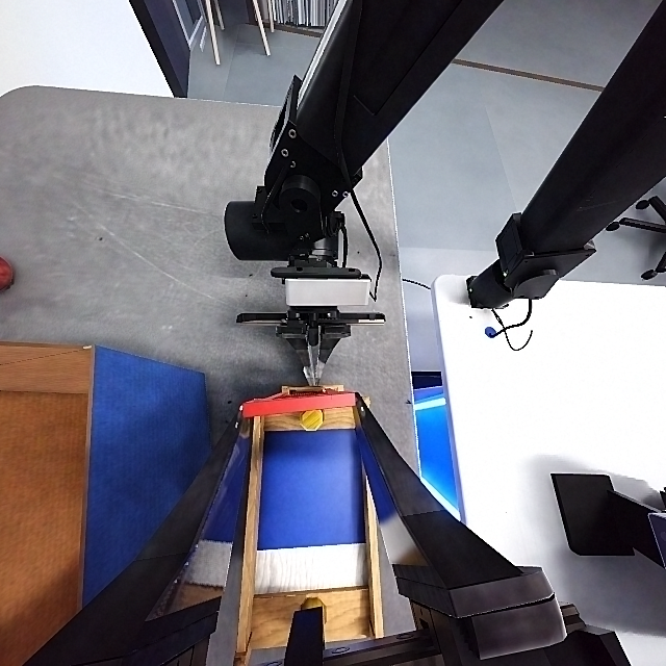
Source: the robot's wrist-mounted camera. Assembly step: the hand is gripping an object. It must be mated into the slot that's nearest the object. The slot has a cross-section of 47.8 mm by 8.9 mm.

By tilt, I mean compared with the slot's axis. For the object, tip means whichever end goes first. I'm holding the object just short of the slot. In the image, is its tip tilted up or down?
Up
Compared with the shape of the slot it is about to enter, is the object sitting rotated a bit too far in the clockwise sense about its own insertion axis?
No
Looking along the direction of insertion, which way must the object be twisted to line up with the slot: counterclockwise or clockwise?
clockwise
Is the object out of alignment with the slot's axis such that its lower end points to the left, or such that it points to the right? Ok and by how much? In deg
1 degree left
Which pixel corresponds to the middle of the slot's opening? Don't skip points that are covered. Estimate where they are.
[312, 392]
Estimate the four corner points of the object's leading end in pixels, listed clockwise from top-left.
[282, 393], [328, 389], [328, 394], [282, 398]
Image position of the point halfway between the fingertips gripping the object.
[301, 404]
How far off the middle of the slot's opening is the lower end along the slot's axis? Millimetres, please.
Hard to tell from nearly end-on: about 0 to 12 mm. A look from the side would help.
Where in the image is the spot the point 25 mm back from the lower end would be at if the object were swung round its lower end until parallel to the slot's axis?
[304, 392]
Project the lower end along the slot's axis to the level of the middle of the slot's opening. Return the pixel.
[306, 394]
